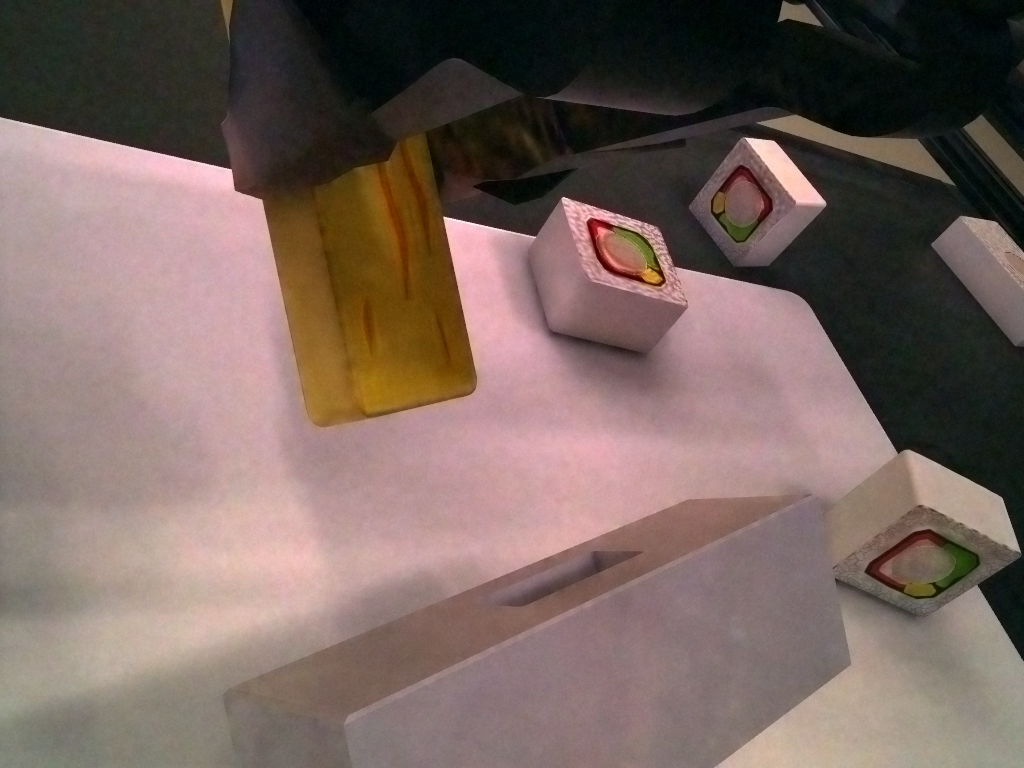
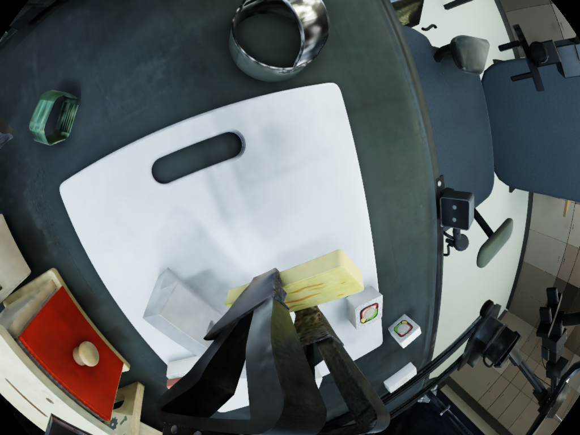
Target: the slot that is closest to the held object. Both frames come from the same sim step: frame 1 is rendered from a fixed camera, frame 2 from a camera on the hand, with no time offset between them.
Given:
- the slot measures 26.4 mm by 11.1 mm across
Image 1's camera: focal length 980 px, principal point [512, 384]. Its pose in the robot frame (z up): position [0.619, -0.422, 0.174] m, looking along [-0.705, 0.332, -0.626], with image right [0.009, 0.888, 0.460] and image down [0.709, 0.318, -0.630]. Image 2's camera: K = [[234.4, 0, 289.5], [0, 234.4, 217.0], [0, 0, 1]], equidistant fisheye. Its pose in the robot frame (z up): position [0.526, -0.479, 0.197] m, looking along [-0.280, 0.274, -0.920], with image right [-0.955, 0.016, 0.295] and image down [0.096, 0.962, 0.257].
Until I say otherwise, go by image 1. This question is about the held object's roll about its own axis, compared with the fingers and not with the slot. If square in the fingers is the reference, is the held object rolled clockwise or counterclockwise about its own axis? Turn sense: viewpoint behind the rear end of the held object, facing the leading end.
Counterclockwise
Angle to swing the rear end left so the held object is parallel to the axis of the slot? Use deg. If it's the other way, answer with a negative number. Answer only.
0
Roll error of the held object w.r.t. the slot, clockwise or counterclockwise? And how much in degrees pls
Counterclockwise, 10°
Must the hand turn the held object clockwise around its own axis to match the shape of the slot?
Yes
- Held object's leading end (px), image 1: [399, 411]
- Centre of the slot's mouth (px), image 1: [560, 576]
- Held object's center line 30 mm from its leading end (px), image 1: [356, 206]
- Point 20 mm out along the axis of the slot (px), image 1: [532, 441]
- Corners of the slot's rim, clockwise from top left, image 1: [468, 603], [591, 551], [646, 551], [522, 607]
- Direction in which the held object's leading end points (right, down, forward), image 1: [0.20, 0.98, 0.01]
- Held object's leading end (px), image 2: [240, 306]
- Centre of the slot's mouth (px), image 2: [222, 336]
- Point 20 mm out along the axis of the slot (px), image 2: [241, 333]
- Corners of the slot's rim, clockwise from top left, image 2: [211, 319], [237, 338], [233, 351], [205, 333]
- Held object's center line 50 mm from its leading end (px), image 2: [308, 286]
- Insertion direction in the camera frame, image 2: [-0.80, 0.40, 0.44]
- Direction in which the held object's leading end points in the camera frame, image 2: [-0.81, 0.41, 0.43]
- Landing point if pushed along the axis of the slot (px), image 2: [213, 312]
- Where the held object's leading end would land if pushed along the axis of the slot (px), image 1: [439, 602]
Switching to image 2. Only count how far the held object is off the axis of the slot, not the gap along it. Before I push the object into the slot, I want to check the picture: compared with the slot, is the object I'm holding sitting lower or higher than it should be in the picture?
higher
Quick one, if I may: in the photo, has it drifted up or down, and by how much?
Up, 17.6 mm
